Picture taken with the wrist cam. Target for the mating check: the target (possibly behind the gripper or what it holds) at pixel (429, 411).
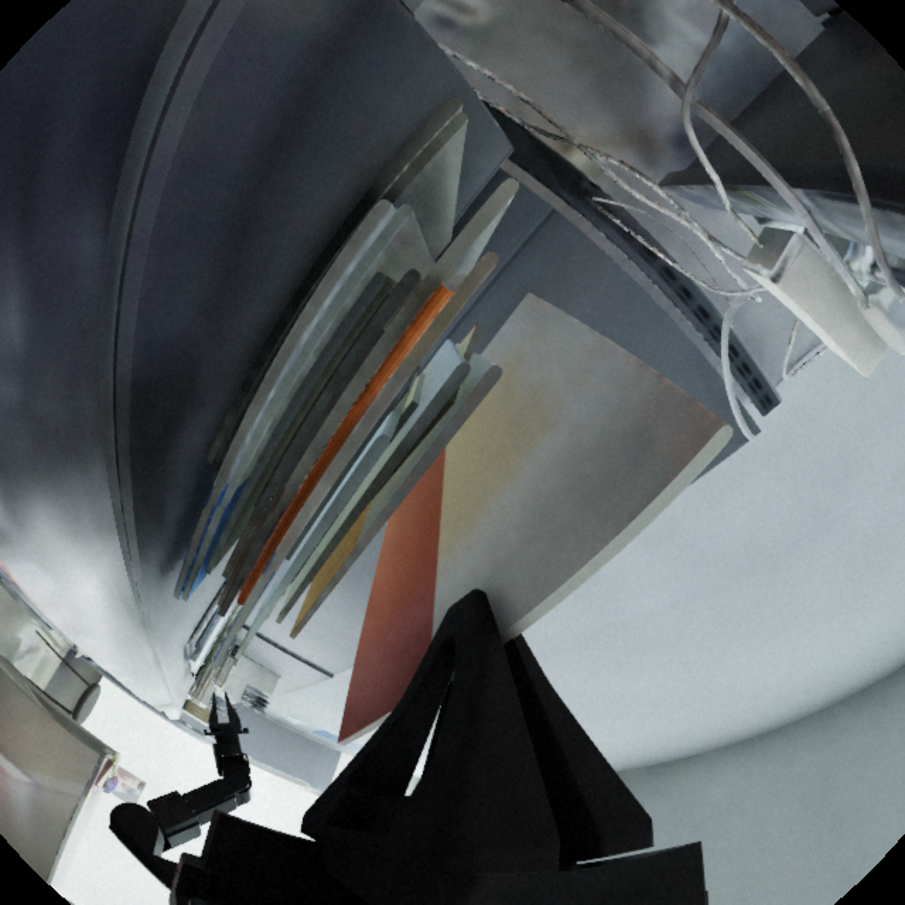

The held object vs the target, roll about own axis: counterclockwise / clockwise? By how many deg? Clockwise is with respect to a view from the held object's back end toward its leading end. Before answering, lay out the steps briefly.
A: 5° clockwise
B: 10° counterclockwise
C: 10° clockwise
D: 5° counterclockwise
Across its leading end, its midline runs from (379, 553) to (571, 315)
Matched to the target, that would run from (376, 569) to (561, 313)
So it's rolled about 10° counterclockwise
So: B

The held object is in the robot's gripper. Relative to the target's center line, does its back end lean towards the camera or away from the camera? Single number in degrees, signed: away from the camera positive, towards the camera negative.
2

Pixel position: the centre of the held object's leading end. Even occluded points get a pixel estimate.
(462, 451)

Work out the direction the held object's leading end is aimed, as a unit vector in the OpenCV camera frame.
[-0.82, -0.52, -0.25]

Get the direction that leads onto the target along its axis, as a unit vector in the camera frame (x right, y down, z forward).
[-0.80, -0.56, -0.21]

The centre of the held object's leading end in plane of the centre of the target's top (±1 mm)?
No

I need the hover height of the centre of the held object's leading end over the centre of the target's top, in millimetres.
22.8

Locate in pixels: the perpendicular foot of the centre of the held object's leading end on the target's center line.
(462, 434)

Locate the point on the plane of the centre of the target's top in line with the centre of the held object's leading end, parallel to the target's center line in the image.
(425, 426)
